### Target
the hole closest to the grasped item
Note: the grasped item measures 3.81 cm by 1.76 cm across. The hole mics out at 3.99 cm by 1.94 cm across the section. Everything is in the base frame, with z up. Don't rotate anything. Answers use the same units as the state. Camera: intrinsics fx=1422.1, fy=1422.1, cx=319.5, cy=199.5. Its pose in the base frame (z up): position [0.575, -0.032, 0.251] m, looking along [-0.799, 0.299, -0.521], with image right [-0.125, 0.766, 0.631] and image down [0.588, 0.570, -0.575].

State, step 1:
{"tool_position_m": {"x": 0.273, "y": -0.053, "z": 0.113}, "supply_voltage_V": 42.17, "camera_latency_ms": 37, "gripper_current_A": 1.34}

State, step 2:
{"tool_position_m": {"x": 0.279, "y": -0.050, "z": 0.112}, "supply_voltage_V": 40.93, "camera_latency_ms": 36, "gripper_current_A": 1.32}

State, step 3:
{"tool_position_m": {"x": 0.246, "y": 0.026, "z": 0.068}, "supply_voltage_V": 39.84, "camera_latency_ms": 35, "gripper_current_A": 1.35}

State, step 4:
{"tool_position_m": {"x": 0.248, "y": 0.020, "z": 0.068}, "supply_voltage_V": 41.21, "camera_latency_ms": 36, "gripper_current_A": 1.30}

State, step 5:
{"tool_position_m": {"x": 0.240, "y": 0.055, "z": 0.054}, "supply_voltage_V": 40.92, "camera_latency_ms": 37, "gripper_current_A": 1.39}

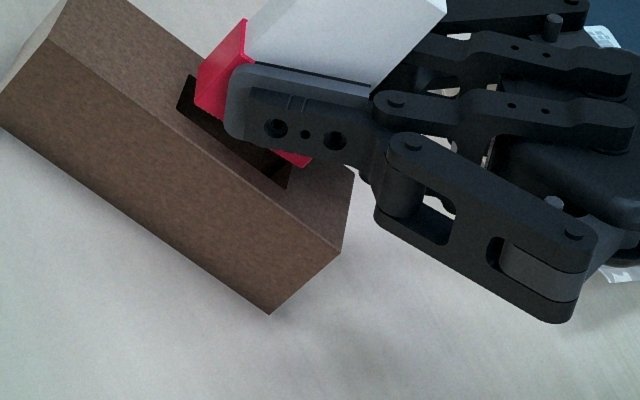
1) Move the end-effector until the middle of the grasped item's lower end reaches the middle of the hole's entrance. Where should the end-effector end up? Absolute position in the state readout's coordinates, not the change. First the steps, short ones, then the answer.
Now at {"x": 0.240, "y": 0.055, "z": 0.054}
Move by {"x": 0.000, "y": 0.000, "z": -0.006}
x: 0.240 + 0.000 = 0.240
y: 0.055 + 0.000 = 0.055
z: 0.054 - 0.006 = 0.048
Answer: {"x": 0.240, "y": 0.055, "z": 0.048}

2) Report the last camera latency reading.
37 ms
